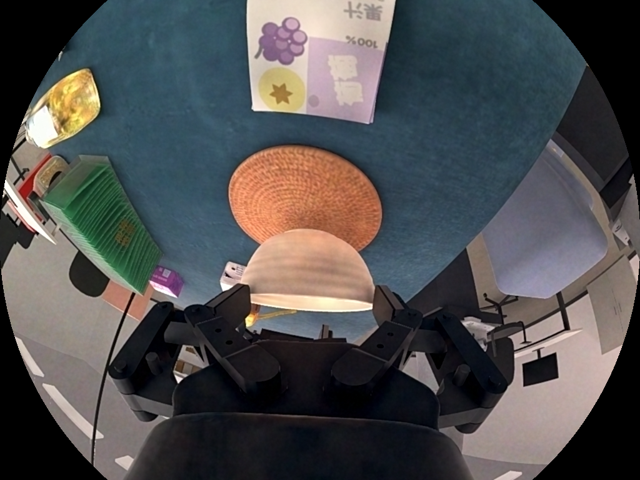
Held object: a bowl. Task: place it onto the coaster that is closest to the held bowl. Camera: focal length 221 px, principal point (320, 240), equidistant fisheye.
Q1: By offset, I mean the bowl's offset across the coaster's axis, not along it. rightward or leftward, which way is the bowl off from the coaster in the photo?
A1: rightward
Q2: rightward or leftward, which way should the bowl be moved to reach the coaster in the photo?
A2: leftward
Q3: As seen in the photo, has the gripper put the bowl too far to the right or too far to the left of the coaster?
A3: It has put it too far to the right.
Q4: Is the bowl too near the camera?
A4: Yes
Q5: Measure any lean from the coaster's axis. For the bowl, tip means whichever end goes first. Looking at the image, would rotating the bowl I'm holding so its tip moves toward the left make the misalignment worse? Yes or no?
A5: Yes
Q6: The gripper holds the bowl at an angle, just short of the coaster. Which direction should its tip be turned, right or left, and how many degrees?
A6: Right, 7 degrees
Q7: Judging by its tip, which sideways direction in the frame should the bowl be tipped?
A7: Right
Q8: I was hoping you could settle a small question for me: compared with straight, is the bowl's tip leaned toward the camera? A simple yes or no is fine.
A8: Yes
